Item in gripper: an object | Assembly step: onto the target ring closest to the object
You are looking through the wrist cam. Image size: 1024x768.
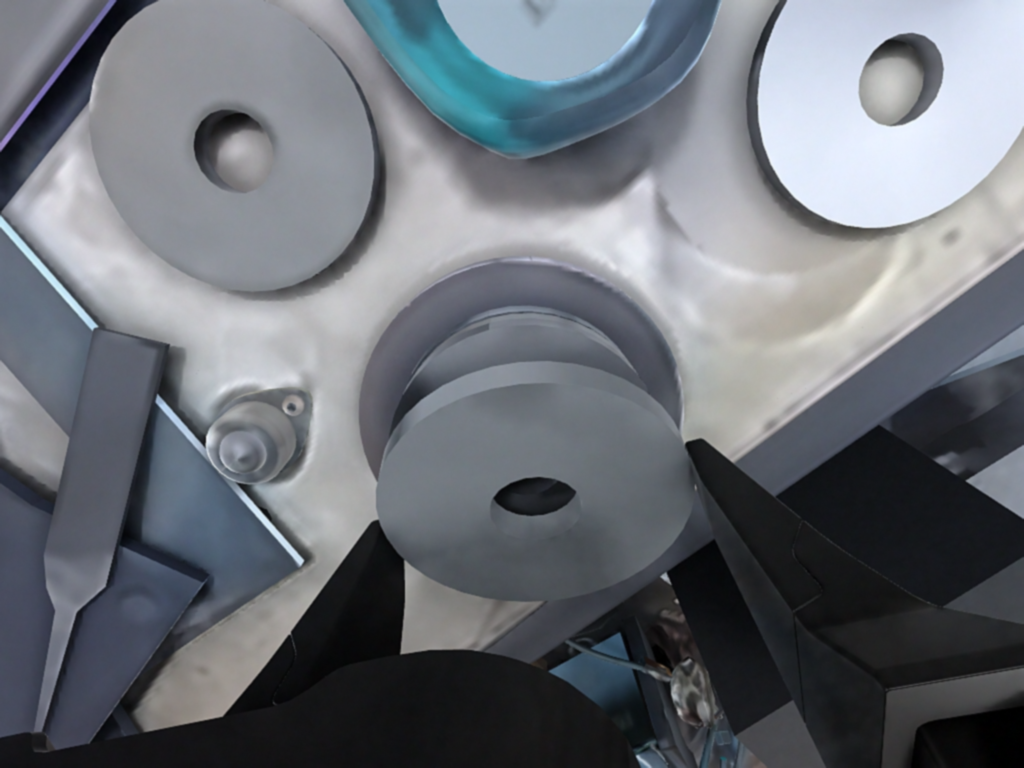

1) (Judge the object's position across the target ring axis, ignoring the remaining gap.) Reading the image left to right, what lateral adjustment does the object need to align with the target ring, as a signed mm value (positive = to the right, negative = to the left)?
-1.3 mm

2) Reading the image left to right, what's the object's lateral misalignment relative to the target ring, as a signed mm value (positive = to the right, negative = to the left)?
+1.3 mm

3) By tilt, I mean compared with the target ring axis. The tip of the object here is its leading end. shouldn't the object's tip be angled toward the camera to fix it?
no

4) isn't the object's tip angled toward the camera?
yes
